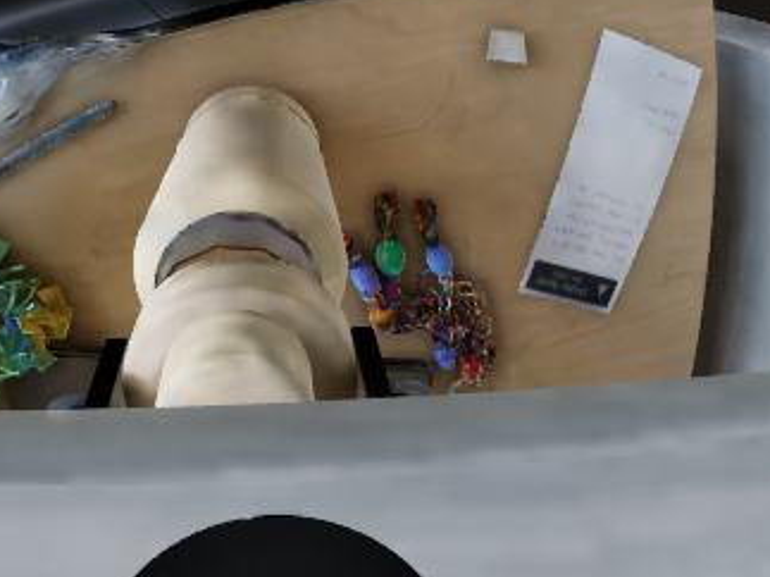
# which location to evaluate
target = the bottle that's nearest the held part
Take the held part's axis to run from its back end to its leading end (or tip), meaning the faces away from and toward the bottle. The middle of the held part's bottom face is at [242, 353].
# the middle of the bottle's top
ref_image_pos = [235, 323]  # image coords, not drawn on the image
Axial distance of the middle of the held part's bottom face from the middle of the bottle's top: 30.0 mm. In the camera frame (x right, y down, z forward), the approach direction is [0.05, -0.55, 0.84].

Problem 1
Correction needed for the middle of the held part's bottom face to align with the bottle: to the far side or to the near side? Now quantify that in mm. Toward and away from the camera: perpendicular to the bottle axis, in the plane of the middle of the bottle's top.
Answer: Far side, 7 mm
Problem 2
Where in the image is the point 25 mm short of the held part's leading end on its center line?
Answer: [239, 401]
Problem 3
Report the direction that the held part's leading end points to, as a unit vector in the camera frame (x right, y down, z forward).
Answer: [0.04, -0.54, 0.84]
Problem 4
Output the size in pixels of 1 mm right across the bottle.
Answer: 2.7
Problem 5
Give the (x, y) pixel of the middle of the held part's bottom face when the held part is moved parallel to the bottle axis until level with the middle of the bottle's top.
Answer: [245, 307]
